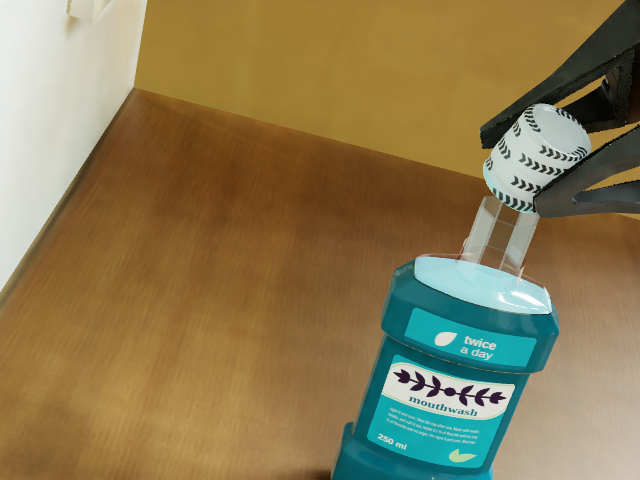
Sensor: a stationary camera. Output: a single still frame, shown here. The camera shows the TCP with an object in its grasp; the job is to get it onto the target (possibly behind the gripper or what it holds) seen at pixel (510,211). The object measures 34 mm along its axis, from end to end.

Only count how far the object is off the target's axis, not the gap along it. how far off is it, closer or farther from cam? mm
farther, 3.5 mm

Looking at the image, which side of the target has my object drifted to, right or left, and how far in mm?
Left, 1.7 mm

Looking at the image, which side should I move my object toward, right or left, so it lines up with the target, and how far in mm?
Right, 1.7 mm

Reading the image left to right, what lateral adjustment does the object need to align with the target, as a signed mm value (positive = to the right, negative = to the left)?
+1.7 mm

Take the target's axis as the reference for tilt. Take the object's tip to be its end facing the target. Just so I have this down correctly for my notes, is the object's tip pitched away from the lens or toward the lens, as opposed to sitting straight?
Away

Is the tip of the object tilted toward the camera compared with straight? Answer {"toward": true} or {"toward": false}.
{"toward": false}

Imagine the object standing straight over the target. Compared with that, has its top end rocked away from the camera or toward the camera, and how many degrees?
Toward the camera, 11 degrees.

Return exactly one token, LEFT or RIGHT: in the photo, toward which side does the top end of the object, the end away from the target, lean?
RIGHT

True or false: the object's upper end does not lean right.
false

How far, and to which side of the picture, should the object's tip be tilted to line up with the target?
15° to the right
